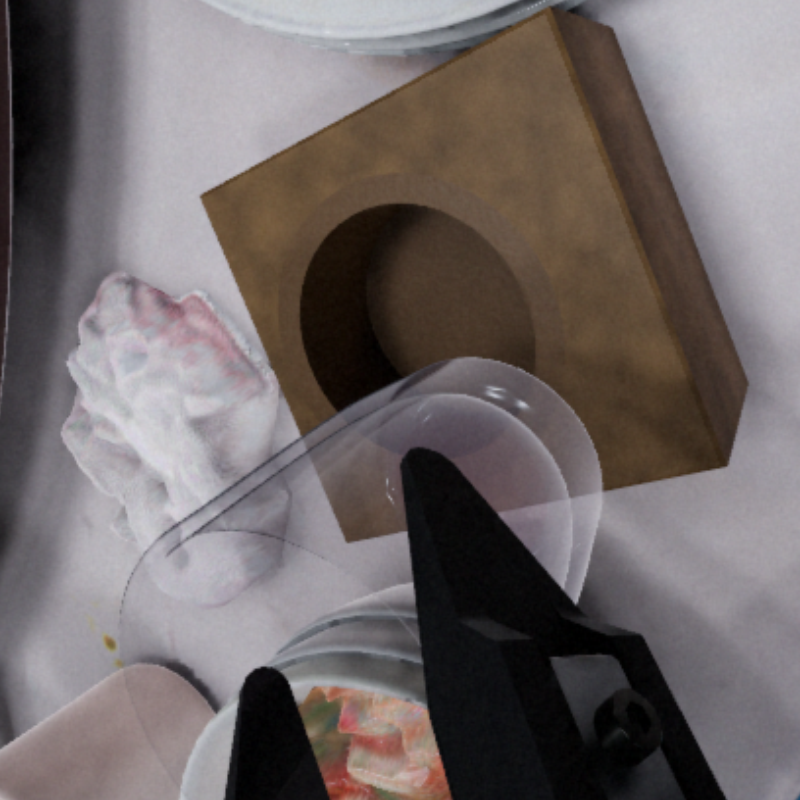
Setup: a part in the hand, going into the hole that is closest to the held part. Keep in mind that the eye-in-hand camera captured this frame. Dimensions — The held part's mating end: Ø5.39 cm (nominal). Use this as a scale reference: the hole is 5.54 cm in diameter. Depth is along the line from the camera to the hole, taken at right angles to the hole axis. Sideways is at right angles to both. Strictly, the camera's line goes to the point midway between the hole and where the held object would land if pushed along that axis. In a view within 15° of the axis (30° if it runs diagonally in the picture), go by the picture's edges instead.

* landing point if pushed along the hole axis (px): (489, 465)
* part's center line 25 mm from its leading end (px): (434, 532)
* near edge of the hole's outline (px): (500, 253)
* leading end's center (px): (486, 469)
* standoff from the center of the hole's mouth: 1.9 mm
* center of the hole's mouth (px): (409, 336)
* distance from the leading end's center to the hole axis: 31.5 mm
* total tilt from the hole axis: 1.6°
